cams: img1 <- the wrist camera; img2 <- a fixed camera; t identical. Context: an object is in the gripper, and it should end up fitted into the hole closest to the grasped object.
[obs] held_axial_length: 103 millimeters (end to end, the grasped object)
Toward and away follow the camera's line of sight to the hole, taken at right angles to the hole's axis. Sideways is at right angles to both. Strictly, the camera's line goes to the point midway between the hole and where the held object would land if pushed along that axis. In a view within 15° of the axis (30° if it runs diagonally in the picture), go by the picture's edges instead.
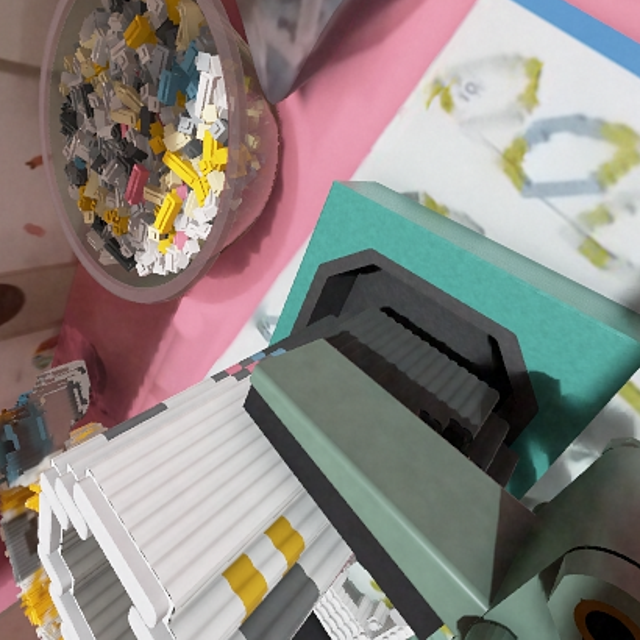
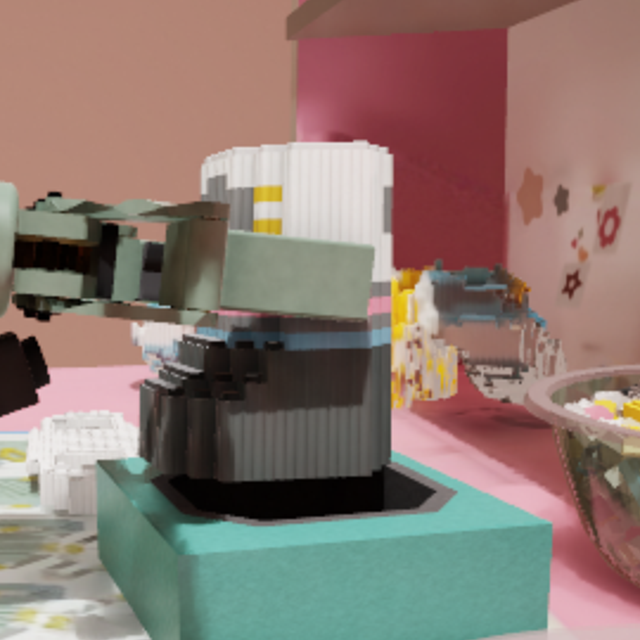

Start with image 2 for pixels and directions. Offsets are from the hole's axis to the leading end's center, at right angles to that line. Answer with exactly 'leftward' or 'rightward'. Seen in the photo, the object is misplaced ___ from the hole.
leftward
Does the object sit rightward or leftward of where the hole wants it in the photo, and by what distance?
Leftward, 12.2 mm
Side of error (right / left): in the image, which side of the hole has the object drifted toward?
Left
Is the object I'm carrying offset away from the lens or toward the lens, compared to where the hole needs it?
It's offset away from the lens.
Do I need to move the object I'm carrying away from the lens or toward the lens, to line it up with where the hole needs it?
I need to move it toward the lens.
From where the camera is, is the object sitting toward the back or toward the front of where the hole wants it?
back
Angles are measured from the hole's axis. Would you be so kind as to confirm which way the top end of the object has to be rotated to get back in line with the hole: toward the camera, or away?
Toward
